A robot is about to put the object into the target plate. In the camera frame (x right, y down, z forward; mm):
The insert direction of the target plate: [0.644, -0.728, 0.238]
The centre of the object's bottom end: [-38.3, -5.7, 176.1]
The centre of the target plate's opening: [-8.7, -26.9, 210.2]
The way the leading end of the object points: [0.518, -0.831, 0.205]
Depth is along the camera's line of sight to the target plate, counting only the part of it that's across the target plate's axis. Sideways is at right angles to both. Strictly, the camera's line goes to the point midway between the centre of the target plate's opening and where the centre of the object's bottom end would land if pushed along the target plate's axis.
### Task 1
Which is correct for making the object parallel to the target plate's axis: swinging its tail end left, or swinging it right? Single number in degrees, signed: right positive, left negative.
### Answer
-9.5
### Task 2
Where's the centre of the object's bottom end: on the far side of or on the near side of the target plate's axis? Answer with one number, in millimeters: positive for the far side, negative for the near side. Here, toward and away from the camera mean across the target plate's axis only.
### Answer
-23.2
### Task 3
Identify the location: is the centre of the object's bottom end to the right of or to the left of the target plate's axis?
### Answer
left
